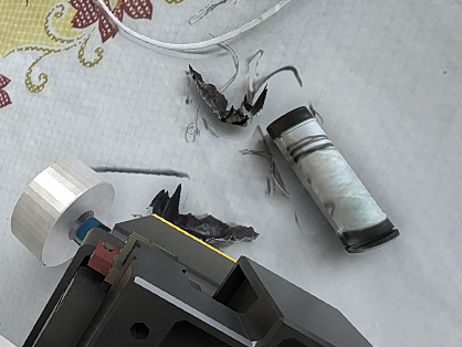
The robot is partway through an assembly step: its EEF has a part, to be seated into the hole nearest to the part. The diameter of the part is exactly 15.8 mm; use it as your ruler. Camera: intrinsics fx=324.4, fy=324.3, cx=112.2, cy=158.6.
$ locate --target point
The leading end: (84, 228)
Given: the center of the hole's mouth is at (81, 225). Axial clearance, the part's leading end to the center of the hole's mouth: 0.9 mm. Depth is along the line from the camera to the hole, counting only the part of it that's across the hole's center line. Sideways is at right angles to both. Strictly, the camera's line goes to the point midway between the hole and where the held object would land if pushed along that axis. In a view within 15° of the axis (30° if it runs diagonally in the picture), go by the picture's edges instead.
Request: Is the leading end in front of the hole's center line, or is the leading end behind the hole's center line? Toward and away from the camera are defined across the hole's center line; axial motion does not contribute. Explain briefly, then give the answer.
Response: Leading end at (84, 228), hole at (81, 225)
Gap along the axis ≈ 0.9 mm
Pushed straight in, it lands at (82, 227)
Its miss has a component of 2.7 px away from the viewer
Scale that way ≈ 0.78 px/mm
Offset = 2.7 / 0.78 = 3.5 mm
=> Behind
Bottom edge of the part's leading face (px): (74, 240)
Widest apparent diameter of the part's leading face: 31 px
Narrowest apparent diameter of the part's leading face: 11 px
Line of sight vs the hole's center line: 68 deg
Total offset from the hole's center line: 3.4 mm
